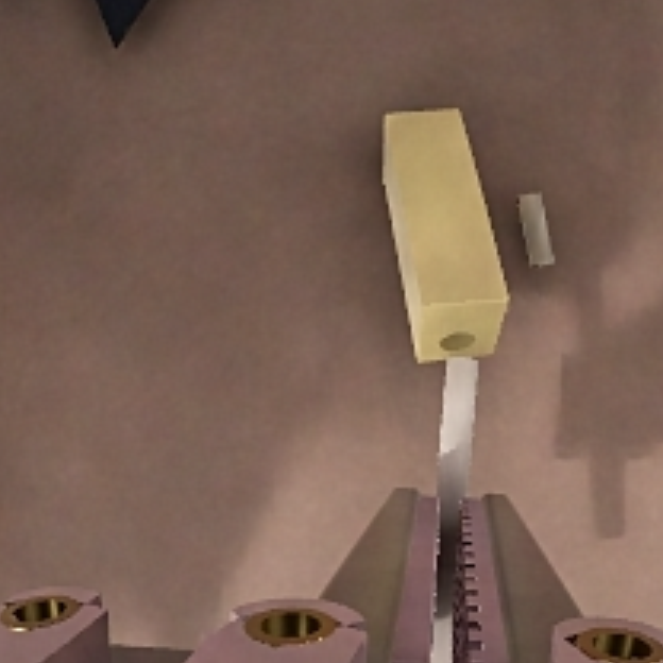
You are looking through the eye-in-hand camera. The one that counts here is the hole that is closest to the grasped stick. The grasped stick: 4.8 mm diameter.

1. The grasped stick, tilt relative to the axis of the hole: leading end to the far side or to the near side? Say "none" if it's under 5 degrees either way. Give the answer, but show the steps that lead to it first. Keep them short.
If it were straight, the grasped stick would be seen about 63° from end-on
It's seen about 75° from end-on
Its rear end leans 75 - 63 = 12° to the far side, so its leading end points to the near side
So: Near side
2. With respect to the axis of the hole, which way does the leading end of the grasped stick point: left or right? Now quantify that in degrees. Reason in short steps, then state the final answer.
Leading end at (462, 360)
30 mm back along its center line: (447, 550)
If it were straight, that would be at (498, 543)
The difference has a component of 52.8 px left
At about 6.68 px/mm, that's 52.8 / 6.68 = 7.9 mm
Its rear end leans asin(7.9 / 30) = 15° that way, so its leading end points right
So: 15 degrees right
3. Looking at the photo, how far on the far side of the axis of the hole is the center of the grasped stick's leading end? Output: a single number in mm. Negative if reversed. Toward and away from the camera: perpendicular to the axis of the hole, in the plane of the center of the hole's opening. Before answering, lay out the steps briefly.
Leading end at (462, 360), hole at (457, 341)
Gap along the axis ≈ 3.5 mm
Pushed straight in, it lands at (458, 342)
Its miss has a component of 0.4 px to the far side
Scale that way ≈ 2.93 px/mm
Offset = 0.4 / 2.93 = 0.1 mm
So: +0.1
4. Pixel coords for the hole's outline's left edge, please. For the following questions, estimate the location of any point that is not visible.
(439, 345)
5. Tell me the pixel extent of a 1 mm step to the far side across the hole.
2.9
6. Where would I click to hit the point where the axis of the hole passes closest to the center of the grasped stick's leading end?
(461, 360)
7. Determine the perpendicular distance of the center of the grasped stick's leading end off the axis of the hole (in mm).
0.2
